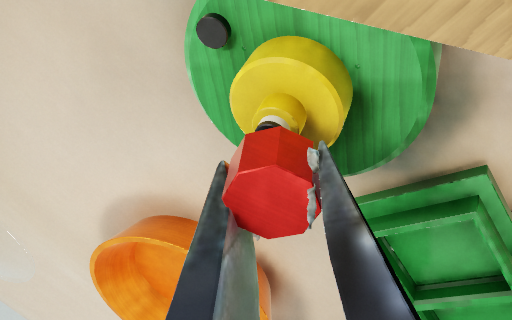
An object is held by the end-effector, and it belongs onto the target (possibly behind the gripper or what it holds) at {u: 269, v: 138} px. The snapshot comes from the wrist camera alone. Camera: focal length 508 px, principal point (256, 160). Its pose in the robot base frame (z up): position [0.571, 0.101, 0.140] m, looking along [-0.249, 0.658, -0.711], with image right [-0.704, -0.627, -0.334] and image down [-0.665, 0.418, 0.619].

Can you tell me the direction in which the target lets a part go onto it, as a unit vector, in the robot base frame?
[0.00, 0.00, -1.00]
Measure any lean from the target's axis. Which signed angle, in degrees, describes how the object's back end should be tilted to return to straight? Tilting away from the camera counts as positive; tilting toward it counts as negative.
+8°
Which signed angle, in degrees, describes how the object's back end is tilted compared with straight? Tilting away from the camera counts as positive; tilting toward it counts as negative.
-8°
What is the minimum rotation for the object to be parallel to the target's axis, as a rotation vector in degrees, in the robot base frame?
[-11, 8, 0]
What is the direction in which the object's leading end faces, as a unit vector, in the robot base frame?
[0.13, 0.20, -0.97]
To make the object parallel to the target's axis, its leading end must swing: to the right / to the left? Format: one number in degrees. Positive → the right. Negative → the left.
+11
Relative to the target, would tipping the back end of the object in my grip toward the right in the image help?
No
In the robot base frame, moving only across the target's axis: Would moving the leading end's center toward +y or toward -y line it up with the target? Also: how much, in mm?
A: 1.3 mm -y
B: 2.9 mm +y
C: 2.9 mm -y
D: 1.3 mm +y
A
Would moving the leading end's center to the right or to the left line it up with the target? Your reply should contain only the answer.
left
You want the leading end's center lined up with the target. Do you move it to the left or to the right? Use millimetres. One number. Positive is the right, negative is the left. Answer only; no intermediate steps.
-4.1
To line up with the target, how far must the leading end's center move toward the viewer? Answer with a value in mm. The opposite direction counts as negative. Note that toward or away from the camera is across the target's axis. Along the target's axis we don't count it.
+3.1
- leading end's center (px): (276, 162)
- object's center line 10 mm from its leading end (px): (273, 190)
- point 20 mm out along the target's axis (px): (239, 195)
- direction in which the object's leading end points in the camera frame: [0.11, -0.61, 0.79]
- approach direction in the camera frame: [0.33, -0.62, 0.71]
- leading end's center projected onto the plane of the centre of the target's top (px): (280, 154)
